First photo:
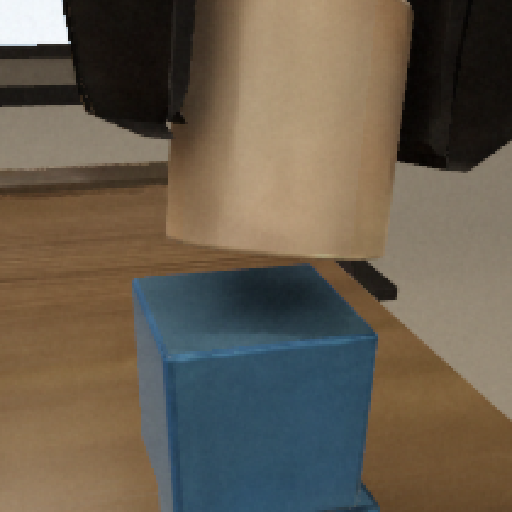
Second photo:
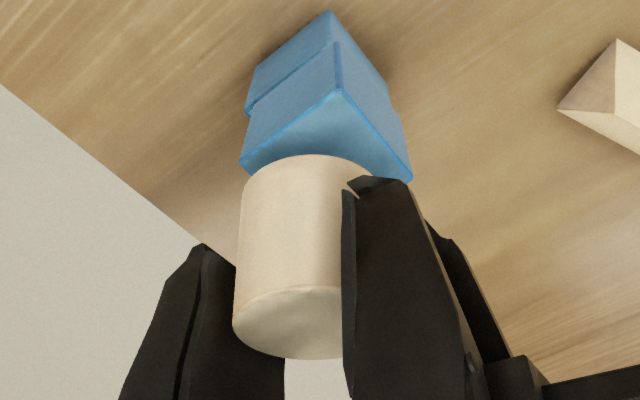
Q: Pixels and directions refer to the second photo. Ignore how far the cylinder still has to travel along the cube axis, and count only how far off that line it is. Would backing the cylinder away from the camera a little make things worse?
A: Yes
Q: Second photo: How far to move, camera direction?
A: 2.4 mm toward the camera.
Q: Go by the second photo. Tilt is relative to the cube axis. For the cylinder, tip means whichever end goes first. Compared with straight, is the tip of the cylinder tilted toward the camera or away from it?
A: The tip is tilted 14.2° toward the camera.
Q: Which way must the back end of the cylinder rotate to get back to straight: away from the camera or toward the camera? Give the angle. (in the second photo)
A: Toward the camera, 14.2°
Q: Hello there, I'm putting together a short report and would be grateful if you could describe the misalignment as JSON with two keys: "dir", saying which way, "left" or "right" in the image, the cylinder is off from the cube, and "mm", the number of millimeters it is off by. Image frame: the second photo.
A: {"dir": "left", "mm": 3.0}
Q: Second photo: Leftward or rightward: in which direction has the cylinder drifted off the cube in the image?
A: Leftward
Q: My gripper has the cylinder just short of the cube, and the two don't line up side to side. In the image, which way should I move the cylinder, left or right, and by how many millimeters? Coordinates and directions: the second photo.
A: Right, 3.0 mm
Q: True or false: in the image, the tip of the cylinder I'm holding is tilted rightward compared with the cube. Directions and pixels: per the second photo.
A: False
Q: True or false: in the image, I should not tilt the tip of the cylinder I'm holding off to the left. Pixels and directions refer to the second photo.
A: True
